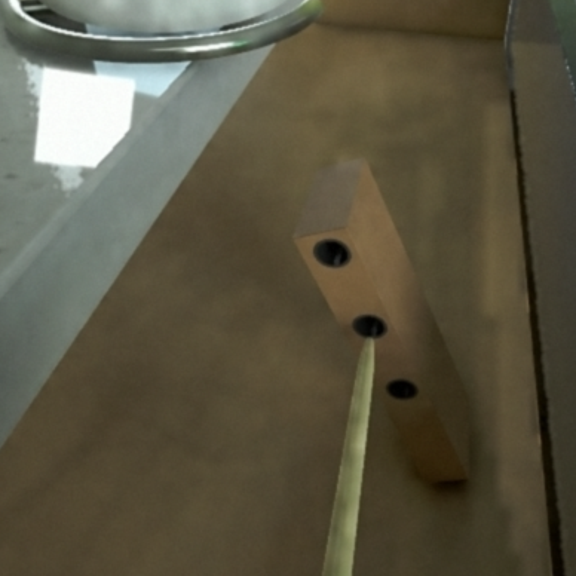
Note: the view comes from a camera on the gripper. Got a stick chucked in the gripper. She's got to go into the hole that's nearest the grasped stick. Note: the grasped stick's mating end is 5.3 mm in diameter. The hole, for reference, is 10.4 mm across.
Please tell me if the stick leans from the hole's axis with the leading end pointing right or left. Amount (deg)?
Left, 1°

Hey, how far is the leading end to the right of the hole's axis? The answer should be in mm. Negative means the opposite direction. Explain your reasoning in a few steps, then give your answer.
Leading end at [369, 339], hole at [369, 326]
Gap along the axis ≈ 8.0 mm
Pushed straight in, it lands at [372, 322]
Its miss has a component of 2.0 px right
Scale that way ≈ 2.74 px/mm
Offset = 2.0 / 2.74 = 0.7 mm
Answer: +0.7

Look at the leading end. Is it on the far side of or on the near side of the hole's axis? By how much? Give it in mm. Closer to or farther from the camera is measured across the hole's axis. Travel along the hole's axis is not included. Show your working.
Leading end at [369, 339], hole at [369, 326]
Gap along the axis ≈ 8.0 mm
Pushed straight in, it lands at [372, 322]
Its miss has a component of 4.8 px to the near side
Scale that way ≈ 1.89 px/mm
Offset = 4.8 / 1.89 = 2.5 mm
Answer: Near side, 2.5 mm

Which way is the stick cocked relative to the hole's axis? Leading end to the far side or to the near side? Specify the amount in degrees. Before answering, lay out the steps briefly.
If it were straight, the stick would be seen about 49° from end-on
It's seen about 31° from end-on
Its back end leans 49 - 31 = 18° to the near side, so its leading end points to the far side
Answer: Far side, 18°

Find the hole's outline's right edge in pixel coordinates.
[384, 329]

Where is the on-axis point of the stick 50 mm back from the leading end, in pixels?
[356, 434]

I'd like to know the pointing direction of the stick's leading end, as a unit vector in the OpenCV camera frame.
[0.05, -0.29, 0.96]
